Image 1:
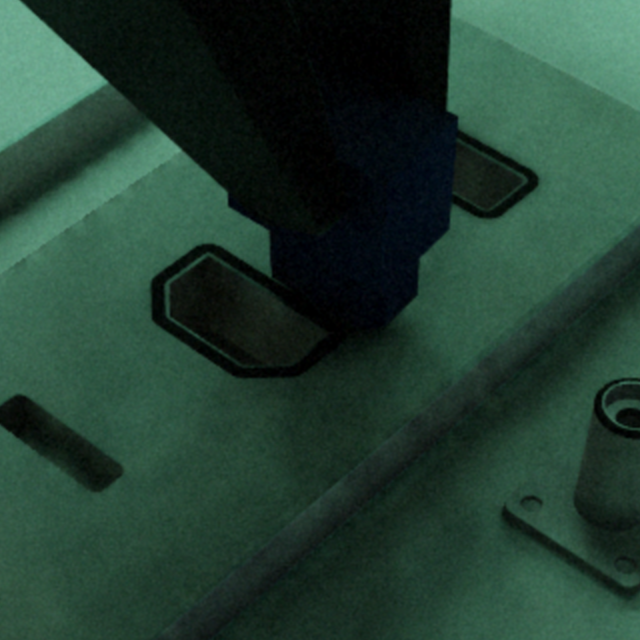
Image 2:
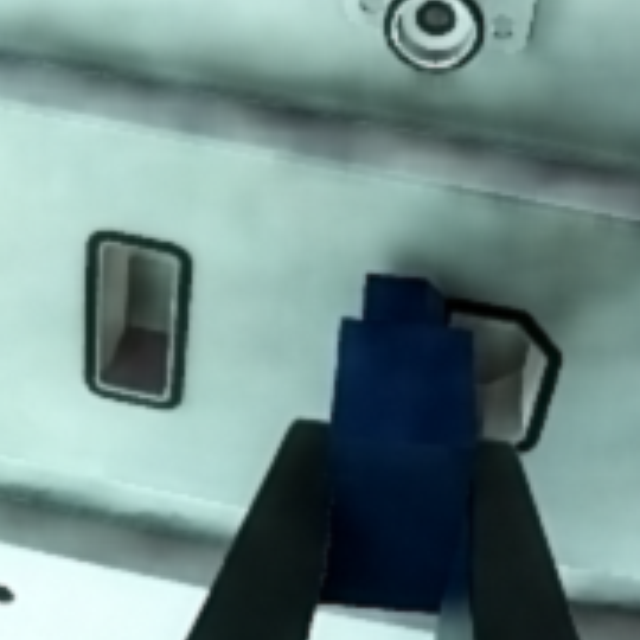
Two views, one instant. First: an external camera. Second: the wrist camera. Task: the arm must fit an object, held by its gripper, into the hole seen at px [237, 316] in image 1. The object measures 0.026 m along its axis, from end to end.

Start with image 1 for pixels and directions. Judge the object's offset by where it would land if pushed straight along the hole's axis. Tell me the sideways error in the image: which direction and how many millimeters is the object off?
Right, 11 mm
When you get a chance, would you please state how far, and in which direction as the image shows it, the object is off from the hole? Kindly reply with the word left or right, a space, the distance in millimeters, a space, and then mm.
right 11 mm
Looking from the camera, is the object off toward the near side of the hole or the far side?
Far side
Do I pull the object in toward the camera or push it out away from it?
Pull it in toward the camera, 3 mm.
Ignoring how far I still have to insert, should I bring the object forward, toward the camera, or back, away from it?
I should bring it forward.
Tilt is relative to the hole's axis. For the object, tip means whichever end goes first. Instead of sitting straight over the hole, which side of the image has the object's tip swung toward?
Right
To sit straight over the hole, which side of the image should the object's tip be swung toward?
Left
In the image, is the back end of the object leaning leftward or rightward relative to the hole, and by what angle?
Leftward, 2°
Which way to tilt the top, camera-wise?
Away from the camera.
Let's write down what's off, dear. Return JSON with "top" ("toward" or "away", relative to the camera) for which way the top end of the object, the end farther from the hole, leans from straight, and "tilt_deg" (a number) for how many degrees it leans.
{"top": "toward", "tilt_deg": 5}
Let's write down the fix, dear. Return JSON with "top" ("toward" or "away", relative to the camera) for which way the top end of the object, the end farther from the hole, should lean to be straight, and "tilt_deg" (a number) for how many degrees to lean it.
{"top": "away", "tilt_deg": 5}
